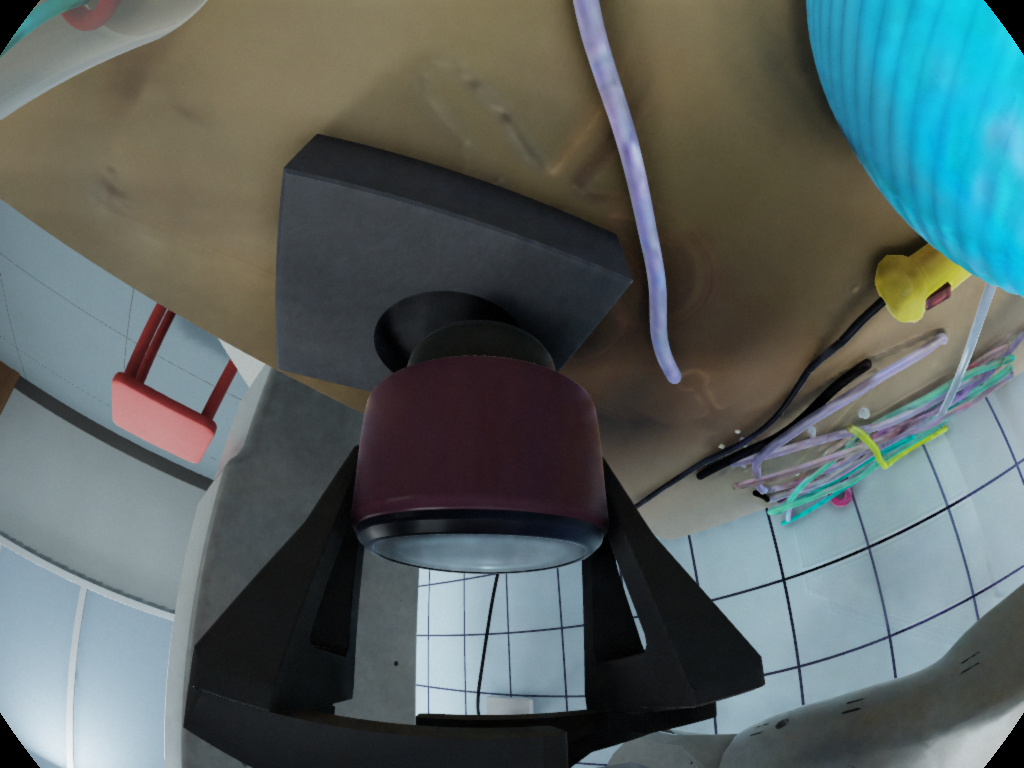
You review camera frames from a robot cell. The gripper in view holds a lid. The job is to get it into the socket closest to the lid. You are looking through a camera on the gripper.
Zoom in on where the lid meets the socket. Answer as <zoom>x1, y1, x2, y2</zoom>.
<zoom>210, 180, 680, 650</zoom>
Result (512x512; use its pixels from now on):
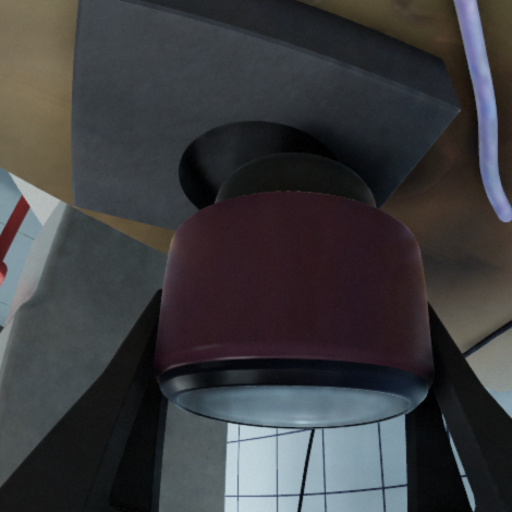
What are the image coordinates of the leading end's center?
(295, 200)
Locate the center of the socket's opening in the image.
(260, 183)
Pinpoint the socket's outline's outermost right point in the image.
(342, 188)
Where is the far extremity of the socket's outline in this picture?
(259, 232)
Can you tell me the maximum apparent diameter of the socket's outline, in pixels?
165 px
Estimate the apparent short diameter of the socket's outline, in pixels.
110 px
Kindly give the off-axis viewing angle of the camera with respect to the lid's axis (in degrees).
53°
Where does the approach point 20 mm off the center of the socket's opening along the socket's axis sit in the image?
(255, 237)
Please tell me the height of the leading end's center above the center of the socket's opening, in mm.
1.8 mm
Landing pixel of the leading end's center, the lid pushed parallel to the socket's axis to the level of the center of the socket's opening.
(296, 196)
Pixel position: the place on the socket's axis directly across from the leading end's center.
(259, 188)
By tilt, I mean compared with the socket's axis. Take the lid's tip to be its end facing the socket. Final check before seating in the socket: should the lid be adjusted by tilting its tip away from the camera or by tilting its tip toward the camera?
It should be adjusted by tilting its tip 2° away from the camera.
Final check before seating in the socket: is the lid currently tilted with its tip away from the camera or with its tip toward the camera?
It is tilted with its tip 2° toward the camera.
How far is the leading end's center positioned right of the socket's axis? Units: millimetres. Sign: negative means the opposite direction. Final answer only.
+11.3
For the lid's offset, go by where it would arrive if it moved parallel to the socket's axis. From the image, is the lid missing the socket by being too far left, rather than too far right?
No
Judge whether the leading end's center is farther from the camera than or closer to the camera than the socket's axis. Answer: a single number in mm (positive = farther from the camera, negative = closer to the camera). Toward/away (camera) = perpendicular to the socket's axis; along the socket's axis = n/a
+4.9
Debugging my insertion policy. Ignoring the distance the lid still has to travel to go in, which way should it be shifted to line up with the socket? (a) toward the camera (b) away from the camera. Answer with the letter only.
a
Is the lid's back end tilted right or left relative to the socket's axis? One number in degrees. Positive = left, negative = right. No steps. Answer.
0
